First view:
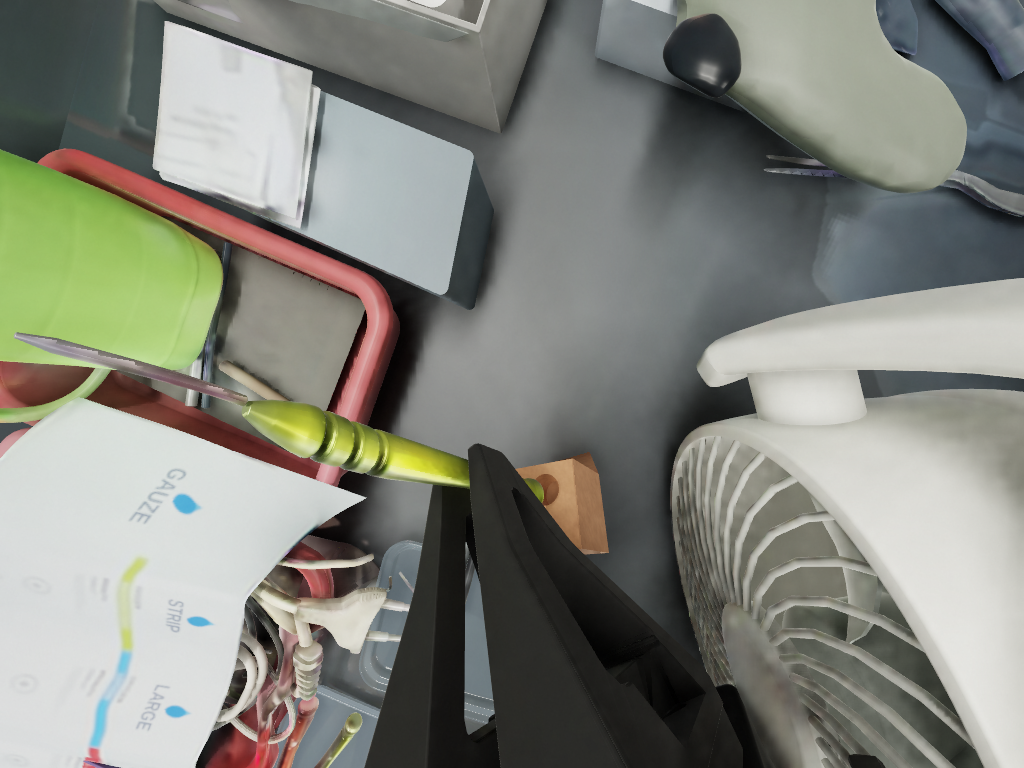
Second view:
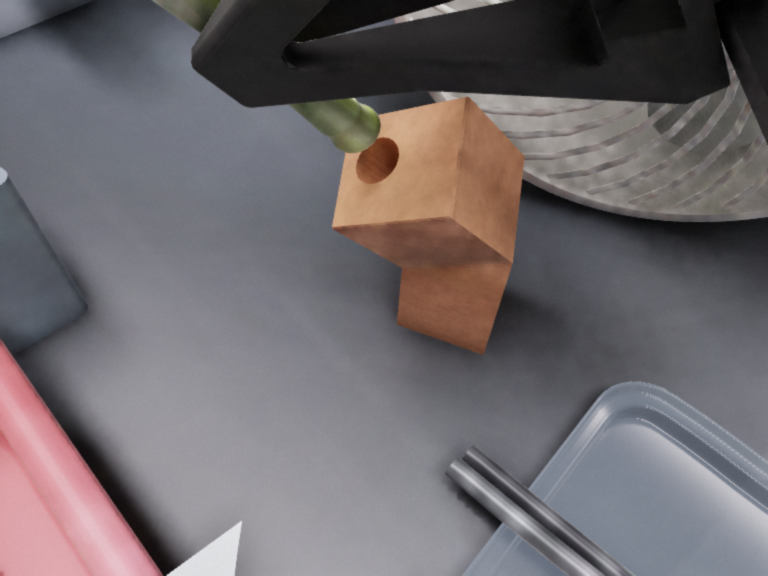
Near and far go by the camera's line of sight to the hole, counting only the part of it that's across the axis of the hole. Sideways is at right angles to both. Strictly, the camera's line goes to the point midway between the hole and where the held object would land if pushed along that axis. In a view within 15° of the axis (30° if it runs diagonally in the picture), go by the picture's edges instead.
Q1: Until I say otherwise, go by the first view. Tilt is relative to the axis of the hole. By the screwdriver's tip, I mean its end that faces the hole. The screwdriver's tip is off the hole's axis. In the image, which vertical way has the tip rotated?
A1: Up
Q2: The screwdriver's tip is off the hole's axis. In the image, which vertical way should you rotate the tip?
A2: Down
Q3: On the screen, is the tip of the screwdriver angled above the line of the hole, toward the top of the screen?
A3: Yes
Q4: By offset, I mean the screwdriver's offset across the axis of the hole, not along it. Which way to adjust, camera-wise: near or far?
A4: Far.
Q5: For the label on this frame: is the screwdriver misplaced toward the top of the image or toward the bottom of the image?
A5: Bottom
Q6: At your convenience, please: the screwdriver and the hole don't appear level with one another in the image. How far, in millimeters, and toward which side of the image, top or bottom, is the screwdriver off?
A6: Toward the bottom, 3.7 mm
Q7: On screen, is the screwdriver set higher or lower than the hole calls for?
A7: lower
